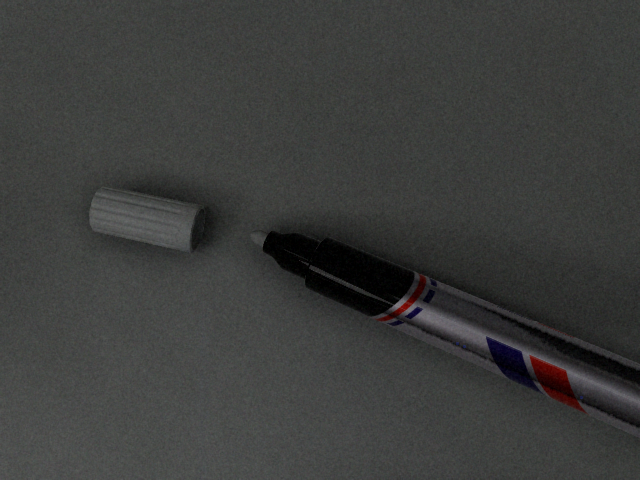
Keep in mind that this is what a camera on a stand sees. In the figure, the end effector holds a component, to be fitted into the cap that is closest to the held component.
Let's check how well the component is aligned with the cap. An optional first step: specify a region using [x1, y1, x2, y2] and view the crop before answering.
[140, 150, 350, 360]
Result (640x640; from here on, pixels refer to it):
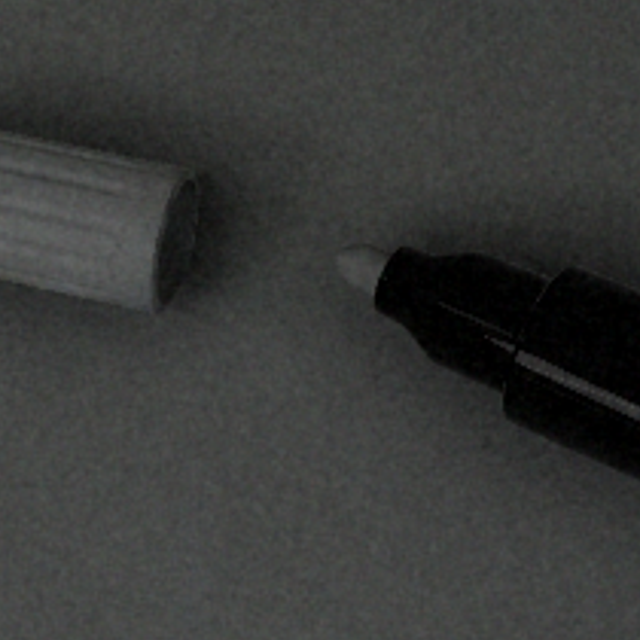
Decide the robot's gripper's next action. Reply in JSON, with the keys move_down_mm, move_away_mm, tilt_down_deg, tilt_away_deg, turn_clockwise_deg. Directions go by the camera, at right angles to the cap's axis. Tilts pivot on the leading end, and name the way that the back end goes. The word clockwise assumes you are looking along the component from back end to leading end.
{"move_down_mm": 1.8, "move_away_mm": -1.6, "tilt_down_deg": -10, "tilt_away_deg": 16, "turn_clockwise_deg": 0}
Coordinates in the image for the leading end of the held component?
[336, 255]
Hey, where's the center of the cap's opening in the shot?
[177, 242]
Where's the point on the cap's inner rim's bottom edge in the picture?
[163, 305]
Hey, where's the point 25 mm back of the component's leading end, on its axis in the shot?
[581, 360]
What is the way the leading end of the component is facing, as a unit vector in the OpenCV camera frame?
[-0.89, -0.37, 0.27]
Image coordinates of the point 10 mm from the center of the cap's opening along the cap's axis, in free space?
[285, 265]
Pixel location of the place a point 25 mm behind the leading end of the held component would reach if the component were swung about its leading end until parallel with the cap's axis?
[604, 312]
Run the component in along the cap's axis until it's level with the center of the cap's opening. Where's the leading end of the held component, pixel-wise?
[185, 223]
